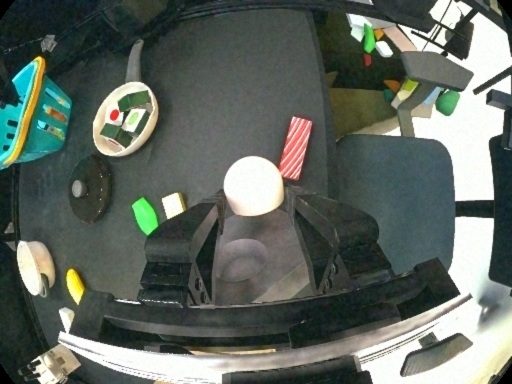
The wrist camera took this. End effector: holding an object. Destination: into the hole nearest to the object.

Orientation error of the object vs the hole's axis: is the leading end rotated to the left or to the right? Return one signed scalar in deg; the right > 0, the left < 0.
0
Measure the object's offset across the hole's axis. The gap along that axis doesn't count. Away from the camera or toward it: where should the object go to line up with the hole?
Toward it
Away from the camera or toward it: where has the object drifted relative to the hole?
Away from it
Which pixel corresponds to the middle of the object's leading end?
(257, 202)
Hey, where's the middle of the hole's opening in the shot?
(238, 258)
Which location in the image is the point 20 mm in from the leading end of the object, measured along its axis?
(251, 175)
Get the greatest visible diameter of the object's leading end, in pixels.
54
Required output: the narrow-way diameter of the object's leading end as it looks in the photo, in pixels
26
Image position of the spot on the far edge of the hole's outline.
(235, 240)
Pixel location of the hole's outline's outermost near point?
(243, 280)
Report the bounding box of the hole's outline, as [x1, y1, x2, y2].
[210, 238, 268, 281]
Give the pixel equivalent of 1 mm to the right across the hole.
1.5
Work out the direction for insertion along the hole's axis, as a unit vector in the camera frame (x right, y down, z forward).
[0.21, 0.87, 0.45]
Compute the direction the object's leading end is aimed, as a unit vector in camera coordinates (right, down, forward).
[0.21, 0.88, 0.43]
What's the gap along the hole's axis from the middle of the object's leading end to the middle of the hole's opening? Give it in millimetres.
28.5 mm
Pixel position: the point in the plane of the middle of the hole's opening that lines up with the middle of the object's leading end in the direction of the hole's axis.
(265, 234)
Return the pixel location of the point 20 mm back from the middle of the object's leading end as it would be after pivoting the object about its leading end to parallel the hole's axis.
(251, 175)
